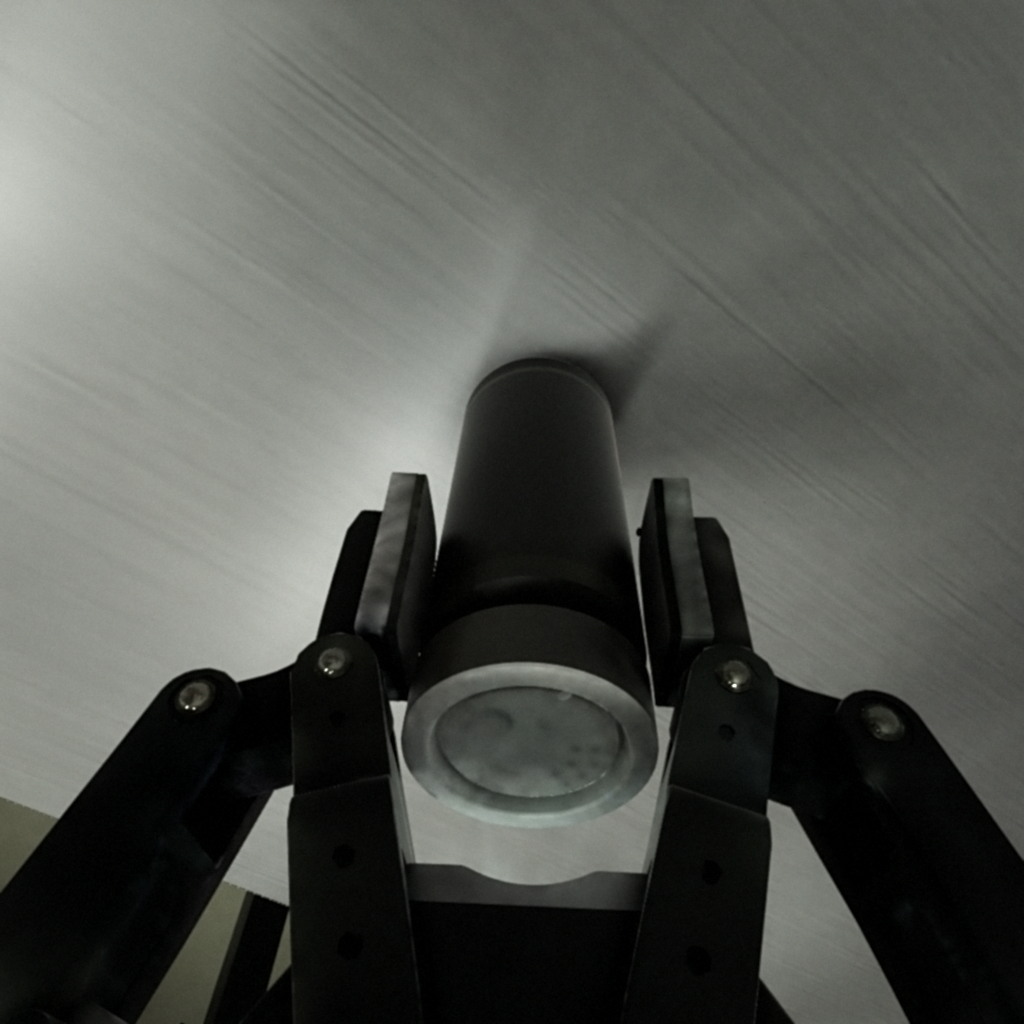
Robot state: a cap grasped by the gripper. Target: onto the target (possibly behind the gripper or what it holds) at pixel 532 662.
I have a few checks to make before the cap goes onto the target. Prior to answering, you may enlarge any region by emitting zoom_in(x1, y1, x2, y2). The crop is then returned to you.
zoom_in(290, 540, 670, 920)
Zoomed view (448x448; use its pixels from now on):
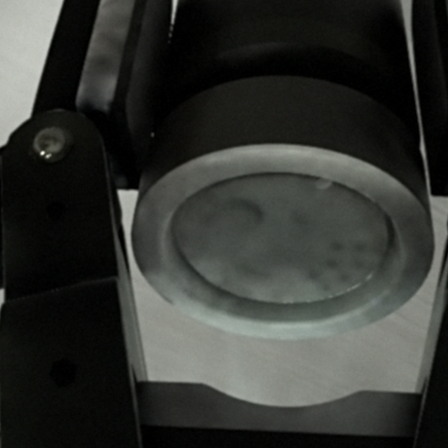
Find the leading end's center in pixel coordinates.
[284, 178]
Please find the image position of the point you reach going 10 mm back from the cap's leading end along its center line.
[282, 236]
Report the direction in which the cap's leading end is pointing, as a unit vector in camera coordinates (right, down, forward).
[0.05, -0.58, 0.81]
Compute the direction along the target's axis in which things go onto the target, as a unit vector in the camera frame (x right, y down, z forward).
[0.04, -0.57, 0.82]
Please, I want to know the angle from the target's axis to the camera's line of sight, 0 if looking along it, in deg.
46
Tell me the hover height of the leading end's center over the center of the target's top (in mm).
6.4
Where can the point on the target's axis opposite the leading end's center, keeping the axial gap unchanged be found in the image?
[285, 177]
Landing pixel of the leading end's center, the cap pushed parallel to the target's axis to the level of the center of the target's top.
[284, 145]
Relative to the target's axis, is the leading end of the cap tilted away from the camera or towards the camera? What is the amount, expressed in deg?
1° towards
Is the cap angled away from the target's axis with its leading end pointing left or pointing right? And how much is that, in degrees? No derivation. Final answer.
1° right
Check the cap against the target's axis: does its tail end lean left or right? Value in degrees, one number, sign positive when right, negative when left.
-1
